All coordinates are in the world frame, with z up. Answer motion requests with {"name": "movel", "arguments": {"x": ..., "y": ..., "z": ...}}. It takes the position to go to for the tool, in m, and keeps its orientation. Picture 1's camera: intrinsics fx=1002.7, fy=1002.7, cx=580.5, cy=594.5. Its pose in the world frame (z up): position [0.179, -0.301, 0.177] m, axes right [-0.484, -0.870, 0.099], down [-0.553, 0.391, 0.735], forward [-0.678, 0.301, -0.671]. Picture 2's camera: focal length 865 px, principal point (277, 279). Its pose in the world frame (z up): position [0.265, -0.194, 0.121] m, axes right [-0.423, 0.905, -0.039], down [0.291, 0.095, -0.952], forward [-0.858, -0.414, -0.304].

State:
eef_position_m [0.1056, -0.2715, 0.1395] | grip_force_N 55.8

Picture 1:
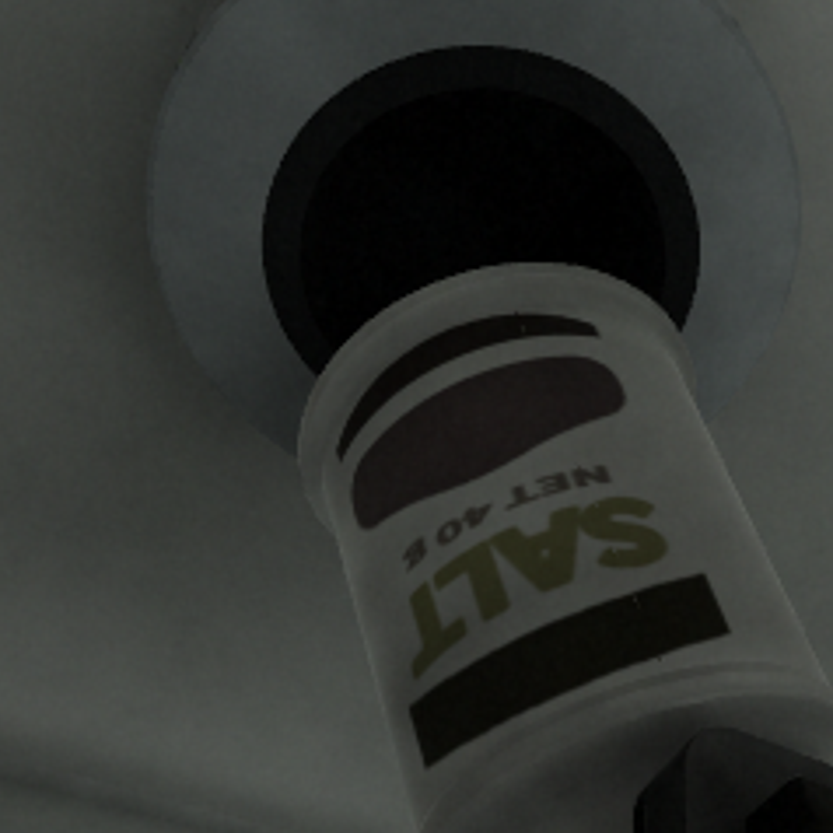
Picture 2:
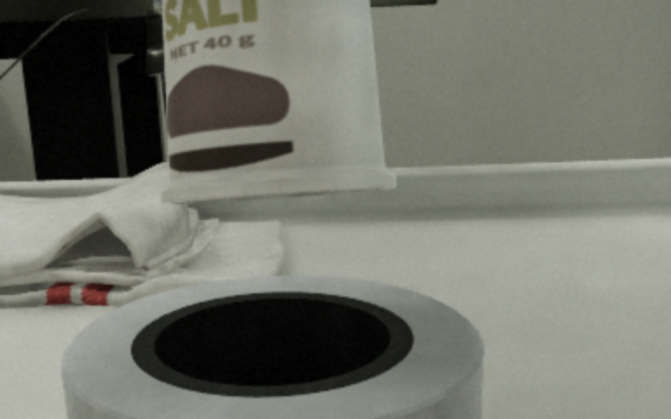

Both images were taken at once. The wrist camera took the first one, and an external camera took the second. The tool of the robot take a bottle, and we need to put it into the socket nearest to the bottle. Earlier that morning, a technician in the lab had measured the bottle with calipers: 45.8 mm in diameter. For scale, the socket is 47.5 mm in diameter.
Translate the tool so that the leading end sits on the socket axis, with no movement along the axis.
{"name": "movel", "arguments": {"x": 0.1089, "y": -0.2726, "z": 0.1395}}
